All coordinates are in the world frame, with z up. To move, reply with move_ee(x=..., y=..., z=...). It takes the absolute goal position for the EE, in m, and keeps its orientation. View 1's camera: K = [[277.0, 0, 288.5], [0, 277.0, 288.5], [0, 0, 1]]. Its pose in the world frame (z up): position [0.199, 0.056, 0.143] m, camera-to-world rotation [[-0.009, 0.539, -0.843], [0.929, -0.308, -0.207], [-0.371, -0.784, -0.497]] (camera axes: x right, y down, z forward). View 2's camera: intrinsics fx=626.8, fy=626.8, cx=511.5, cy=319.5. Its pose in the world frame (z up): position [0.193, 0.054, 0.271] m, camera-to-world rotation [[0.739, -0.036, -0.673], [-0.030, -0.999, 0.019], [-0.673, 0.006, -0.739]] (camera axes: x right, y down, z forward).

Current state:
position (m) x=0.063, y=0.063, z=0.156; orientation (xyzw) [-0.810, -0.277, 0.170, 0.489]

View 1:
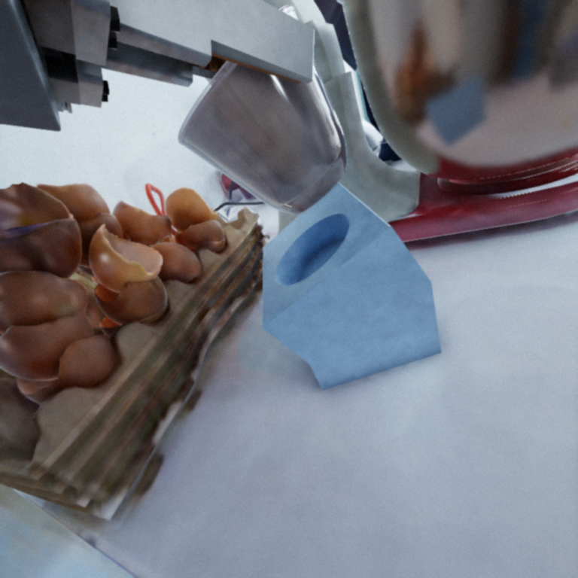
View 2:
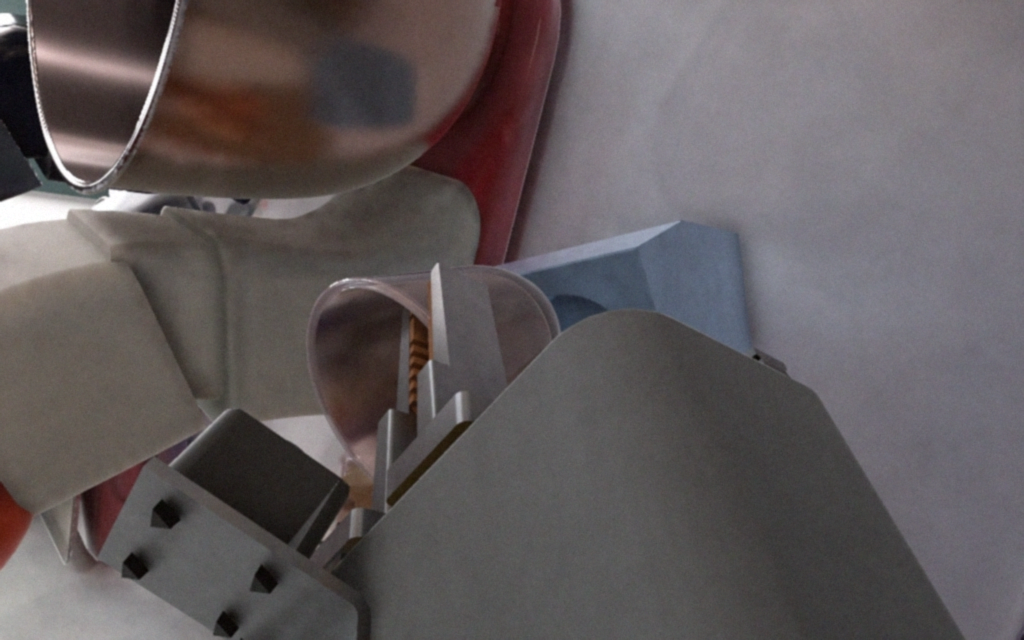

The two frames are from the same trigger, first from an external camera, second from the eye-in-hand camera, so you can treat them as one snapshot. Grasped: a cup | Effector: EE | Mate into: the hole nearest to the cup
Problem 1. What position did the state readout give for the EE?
x=0.063, y=0.063, z=0.156
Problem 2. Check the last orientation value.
[-0.810, -0.277, 0.170, 0.489]
